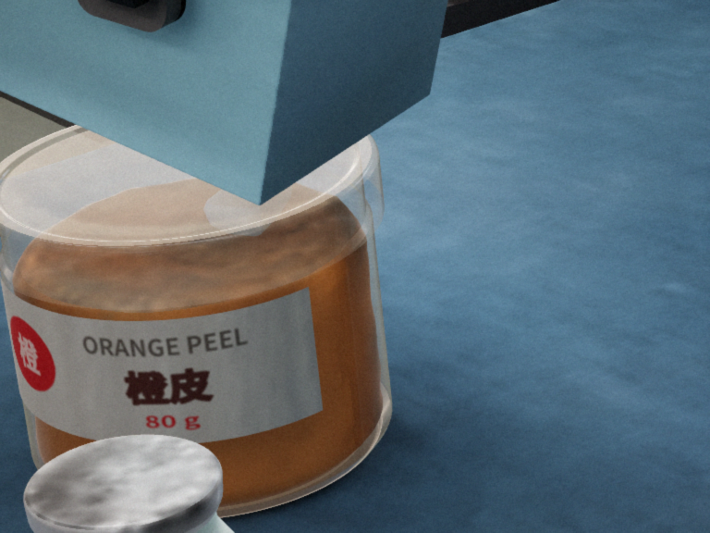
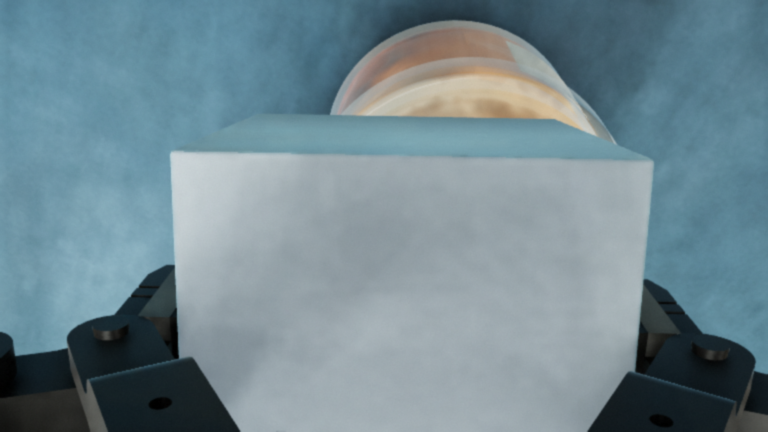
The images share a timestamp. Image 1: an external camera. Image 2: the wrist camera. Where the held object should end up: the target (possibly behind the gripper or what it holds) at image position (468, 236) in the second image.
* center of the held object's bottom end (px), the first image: (212, 90)
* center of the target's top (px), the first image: (176, 168)
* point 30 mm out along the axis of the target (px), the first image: (158, 32)
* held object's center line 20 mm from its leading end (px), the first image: (224, 6)
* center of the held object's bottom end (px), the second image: (402, 260)
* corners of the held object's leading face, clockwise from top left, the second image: (256, 113), (556, 118), (538, 396), (261, 390)
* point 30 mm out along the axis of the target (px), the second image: (480, 303)
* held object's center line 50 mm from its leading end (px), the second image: (404, 334)
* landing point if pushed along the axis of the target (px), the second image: (402, 236)
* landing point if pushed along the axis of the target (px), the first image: (219, 140)
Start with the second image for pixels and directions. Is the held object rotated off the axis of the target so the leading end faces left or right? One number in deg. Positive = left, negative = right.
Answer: +1
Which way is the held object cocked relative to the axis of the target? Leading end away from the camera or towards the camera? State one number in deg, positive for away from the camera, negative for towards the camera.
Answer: +16
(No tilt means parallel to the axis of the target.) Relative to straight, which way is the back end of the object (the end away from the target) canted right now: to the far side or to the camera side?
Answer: Camera side
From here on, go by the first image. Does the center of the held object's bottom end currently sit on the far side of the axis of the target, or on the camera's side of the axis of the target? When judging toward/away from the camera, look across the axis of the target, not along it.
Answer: far side
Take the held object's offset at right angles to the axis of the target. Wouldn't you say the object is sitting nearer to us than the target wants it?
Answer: No
